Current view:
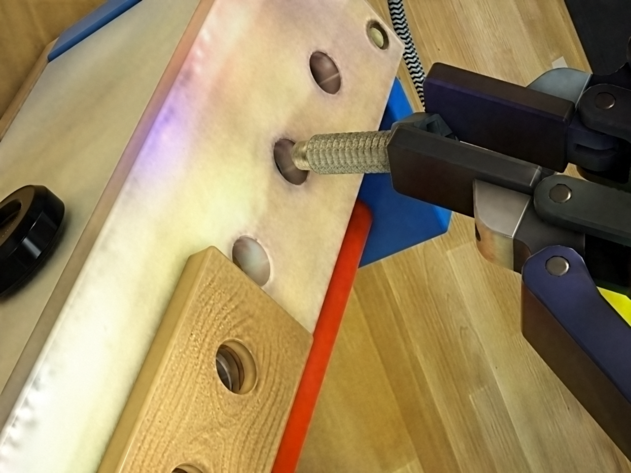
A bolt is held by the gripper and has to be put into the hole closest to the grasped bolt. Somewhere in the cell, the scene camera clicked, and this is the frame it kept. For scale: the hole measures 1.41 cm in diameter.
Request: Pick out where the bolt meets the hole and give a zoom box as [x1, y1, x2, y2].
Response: [230, 40, 410, 220]
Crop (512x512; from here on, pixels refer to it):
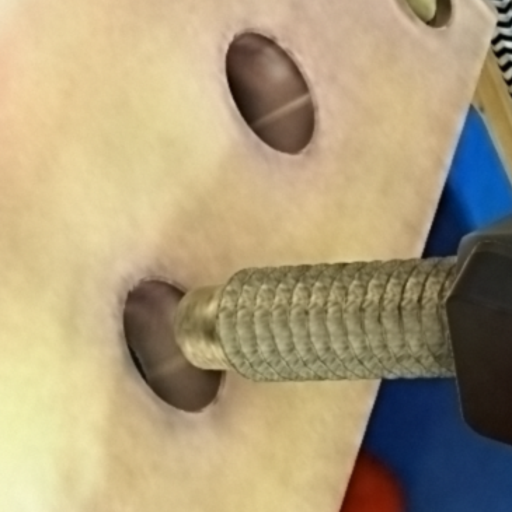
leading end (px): (200, 327)
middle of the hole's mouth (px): (175, 344)
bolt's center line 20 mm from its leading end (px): (344, 320)
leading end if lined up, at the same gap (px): (205, 329)
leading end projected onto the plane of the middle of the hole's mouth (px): (170, 342)
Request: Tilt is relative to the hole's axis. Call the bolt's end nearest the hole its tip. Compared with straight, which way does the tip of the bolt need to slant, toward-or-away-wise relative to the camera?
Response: Toward the camera
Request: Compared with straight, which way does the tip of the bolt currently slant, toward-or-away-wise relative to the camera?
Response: Away from the camera
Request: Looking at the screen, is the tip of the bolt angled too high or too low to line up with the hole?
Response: Too high
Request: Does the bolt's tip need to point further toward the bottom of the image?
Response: Yes
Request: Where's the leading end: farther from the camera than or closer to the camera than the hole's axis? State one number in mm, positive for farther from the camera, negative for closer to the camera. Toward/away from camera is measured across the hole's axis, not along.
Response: -0.6
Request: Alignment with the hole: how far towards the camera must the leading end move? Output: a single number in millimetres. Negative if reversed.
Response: -0.6
